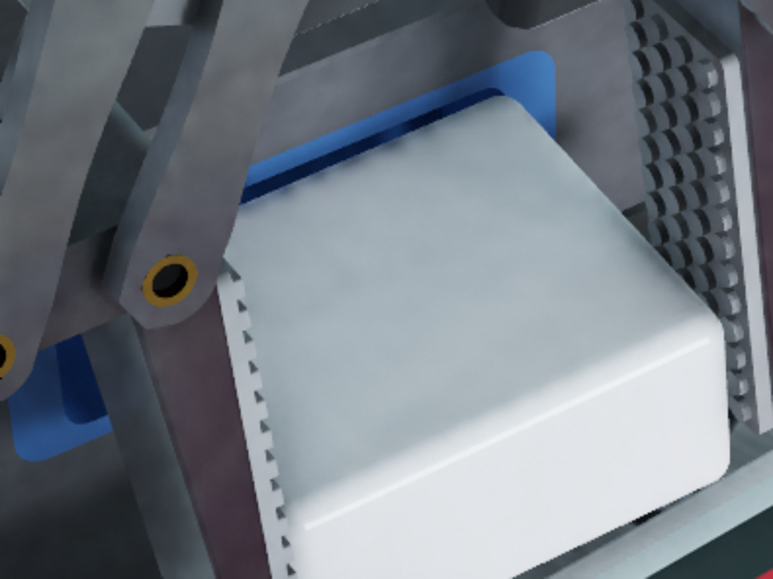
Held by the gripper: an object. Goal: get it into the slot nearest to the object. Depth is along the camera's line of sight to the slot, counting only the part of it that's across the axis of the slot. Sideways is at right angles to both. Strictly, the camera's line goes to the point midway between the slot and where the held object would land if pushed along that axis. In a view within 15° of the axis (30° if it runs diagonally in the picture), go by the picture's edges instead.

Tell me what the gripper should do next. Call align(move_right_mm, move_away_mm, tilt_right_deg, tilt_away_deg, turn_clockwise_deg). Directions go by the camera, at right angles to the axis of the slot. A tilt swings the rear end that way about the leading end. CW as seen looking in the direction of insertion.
align(-2.4, 1.6, -3, 5, 0)

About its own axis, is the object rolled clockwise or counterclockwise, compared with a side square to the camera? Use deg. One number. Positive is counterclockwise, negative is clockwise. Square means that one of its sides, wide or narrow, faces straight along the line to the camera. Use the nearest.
-23
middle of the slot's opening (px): [286, 256]
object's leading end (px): [307, 249]
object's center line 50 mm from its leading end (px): [516, 500]
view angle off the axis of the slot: 52 degrees
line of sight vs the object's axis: 47 degrees
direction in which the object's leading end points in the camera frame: [-0.52, -0.54, 0.66]
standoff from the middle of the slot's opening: 2 mm
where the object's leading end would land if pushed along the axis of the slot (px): [298, 237]
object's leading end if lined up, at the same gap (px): [295, 268]
